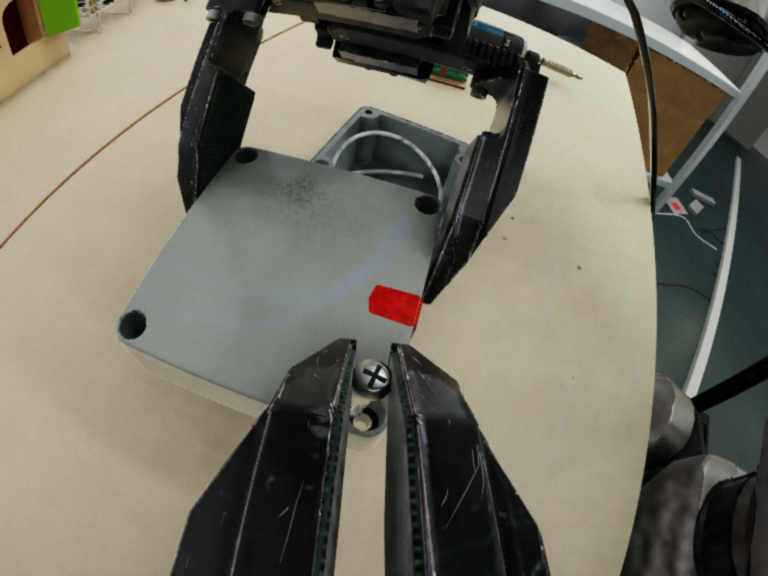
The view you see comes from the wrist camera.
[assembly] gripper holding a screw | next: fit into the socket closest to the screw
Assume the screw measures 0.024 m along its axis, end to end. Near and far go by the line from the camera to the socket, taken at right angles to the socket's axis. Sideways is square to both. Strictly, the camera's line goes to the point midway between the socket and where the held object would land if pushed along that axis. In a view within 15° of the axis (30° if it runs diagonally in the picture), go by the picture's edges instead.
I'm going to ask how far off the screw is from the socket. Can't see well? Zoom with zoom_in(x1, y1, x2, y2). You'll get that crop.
zoom_in(300, 350, 410, 460)
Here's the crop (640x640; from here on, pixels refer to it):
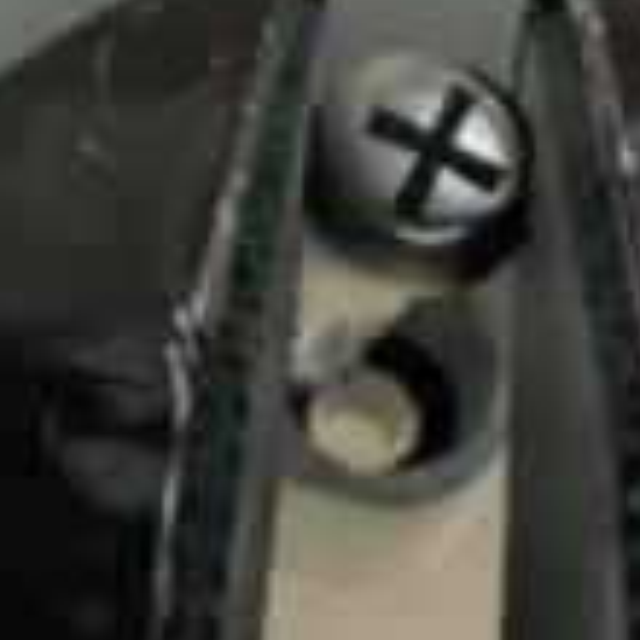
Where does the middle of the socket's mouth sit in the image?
[385, 367]
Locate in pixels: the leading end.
[299, 344]
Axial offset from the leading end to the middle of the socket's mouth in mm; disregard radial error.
1.6 mm
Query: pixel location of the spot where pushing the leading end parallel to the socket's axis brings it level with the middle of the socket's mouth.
[296, 354]
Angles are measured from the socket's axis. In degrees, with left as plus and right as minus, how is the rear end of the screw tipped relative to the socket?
-4.2°
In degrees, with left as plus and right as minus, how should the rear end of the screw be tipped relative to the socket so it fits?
+4.2°
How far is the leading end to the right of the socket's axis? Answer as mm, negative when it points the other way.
-3.4
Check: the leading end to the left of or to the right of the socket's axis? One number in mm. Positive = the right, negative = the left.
-3.4
